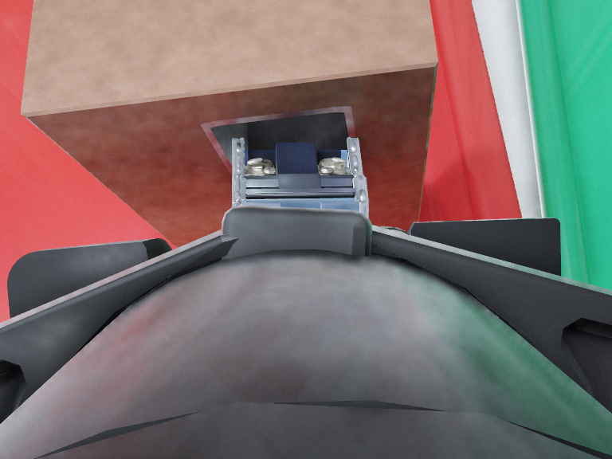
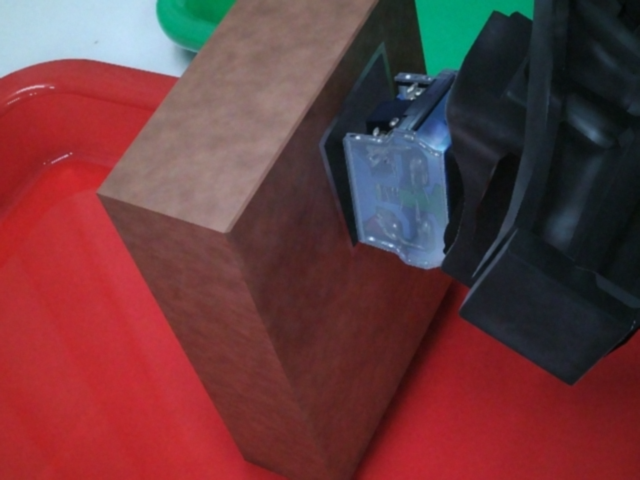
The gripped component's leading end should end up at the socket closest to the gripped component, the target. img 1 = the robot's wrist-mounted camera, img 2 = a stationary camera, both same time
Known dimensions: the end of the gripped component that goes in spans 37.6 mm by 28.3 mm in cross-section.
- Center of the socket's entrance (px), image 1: [290, 158]
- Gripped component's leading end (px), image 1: [292, 169]
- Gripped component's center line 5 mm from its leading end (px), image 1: [293, 187]
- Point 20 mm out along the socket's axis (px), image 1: [294, 235]
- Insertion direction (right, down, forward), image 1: [-0.05, -0.94, 0.33]
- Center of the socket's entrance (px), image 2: [367, 153]
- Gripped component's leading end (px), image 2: [378, 156]
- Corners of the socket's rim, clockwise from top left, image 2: [381, 50], [404, 160], [353, 249], [323, 144]
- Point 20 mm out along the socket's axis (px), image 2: [445, 173]
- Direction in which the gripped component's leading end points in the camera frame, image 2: [-0.86, -0.22, 0.45]
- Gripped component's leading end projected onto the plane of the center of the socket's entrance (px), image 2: [367, 154]
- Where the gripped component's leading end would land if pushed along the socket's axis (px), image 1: [291, 159]
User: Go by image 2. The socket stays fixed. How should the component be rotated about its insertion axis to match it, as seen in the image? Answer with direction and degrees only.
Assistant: counterclockwise 13 degrees
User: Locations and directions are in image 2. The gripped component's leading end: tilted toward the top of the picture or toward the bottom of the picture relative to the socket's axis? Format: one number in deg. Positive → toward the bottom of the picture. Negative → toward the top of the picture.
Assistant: 3
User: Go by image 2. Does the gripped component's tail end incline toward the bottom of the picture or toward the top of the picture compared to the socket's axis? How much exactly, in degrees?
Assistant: Up, 3°
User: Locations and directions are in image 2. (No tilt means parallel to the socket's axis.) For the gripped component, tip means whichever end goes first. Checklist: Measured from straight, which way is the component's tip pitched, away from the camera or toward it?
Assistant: The tip is pitched 2° away from the camera.
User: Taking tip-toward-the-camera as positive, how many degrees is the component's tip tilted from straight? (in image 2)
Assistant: -2 degrees
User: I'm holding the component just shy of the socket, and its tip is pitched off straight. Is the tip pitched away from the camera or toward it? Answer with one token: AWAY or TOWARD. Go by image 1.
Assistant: AWAY
